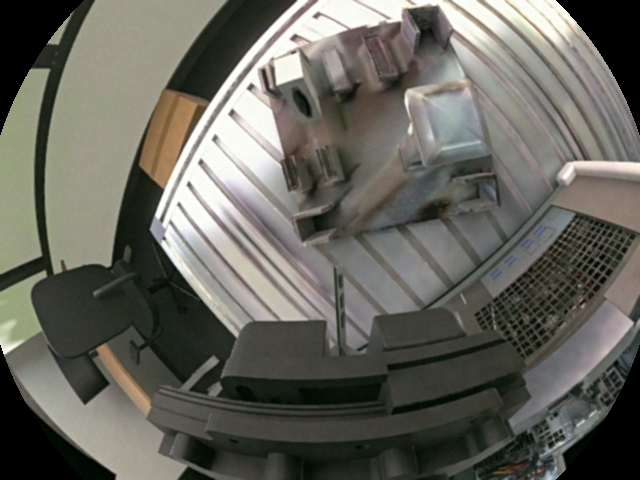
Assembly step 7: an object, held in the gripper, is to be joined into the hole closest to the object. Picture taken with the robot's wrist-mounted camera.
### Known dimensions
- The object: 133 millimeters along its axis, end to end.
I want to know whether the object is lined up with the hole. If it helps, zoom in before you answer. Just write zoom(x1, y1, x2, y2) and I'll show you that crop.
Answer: zoom(150, 10, 530, 390)
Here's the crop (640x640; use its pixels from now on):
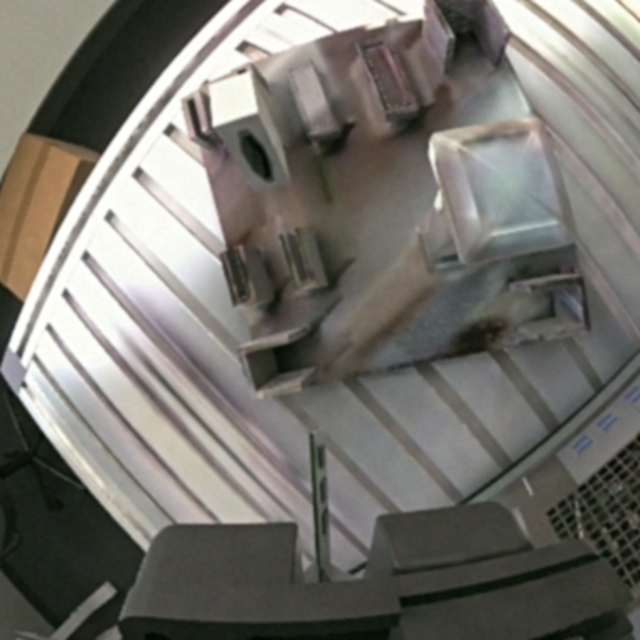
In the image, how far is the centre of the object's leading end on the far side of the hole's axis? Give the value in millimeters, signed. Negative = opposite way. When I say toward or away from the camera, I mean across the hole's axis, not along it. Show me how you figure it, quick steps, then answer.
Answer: Leading end at (317, 430), hole at (257, 158)
Gap along the axis ≈ 131.0 mm
Pushed straight in, it lands at (271, 165)
Its miss has a component of 9.4 px away from the camera
Scale that way ≈ 1.22 px/mm
Offset = 9.4 / 1.22 = 7.7 mm
Answer: 7.7
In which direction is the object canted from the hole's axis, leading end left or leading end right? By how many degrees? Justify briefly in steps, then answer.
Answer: Leading end at (317, 430)
50 mm back along its center line: (323, 545)
If it were straight, that would be at (335, 546)
The difference has a component of 11.4 px left
At about 2.36 px/mm, that's 11.4 / 2.36 = 4.8 mm
Its tail end leans asin(4.8 / 50) = 6° that way, so its leading end points right
Answer: Right, 6 degrees
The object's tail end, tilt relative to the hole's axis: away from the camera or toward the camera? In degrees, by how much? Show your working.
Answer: If it were straight, the object would be seen about 91° from end-on
It's seen about 94° from end-on
Its tail end leans 94 - 91 = 3° away from the camera, so its leading end points toward the camera
Answer: Away, 3 degrees
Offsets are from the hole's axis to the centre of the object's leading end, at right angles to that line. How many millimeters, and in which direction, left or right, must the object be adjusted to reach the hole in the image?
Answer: 6.0 mm, left
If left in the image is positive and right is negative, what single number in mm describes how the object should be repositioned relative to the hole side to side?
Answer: +6.0 mm
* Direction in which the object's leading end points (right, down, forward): [-0.06, -1.00, 0.05]
